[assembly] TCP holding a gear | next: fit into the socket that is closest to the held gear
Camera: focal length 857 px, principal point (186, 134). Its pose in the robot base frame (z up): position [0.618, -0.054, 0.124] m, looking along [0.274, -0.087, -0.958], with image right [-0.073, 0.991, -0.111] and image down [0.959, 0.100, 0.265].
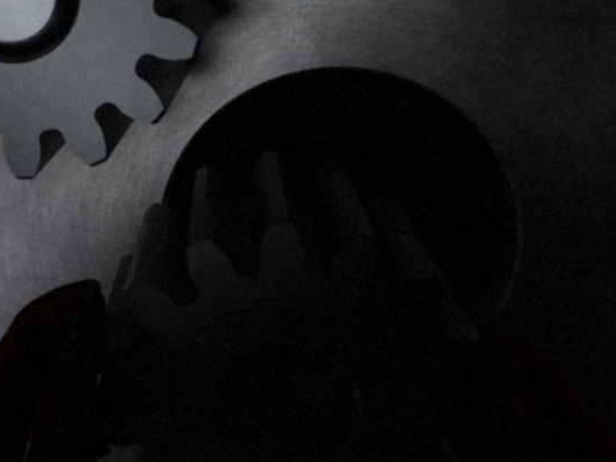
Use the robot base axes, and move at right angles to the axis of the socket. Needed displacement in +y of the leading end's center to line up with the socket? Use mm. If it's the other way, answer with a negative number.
8.2

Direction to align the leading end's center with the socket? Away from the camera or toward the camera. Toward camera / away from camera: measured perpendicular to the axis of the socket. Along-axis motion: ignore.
toward

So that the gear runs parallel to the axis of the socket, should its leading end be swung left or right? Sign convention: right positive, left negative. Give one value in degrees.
4

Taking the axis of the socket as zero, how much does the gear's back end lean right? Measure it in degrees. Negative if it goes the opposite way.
4

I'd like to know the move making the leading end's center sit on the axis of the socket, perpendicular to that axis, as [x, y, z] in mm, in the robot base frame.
[-5.1, 8.2, 0.0]

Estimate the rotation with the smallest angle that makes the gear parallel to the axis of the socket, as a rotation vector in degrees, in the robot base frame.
[4, 1, 0]

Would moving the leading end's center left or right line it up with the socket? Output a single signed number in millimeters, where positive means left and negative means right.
-8.9

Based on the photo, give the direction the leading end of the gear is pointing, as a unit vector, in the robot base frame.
[0.02, -0.06, -1.00]
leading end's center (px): (274, 303)
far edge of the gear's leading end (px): (283, 443)
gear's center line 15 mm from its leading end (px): (280, 360)
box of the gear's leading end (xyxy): [117, 150, 434, 441]
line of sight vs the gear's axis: 26°
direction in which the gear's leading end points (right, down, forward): [0.05, -0.25, 0.97]
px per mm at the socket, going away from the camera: 6.5
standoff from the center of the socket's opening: 11.0 mm
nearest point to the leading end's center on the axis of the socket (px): (340, 275)
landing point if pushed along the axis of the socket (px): (275, 269)
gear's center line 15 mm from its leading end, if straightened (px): (272, 361)
